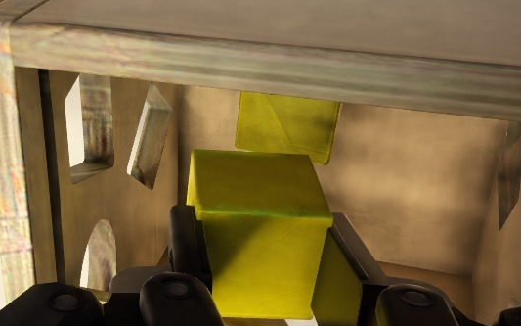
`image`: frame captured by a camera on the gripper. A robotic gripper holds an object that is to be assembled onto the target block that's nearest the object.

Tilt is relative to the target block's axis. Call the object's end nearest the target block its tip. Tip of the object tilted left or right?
Left
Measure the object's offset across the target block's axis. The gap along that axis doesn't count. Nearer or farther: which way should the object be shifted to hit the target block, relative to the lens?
Nearer
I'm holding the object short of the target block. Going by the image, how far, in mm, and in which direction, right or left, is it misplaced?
2.1 mm, left
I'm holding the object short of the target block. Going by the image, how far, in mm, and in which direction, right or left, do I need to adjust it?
2.1 mm, right
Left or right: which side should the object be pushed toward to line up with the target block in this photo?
right
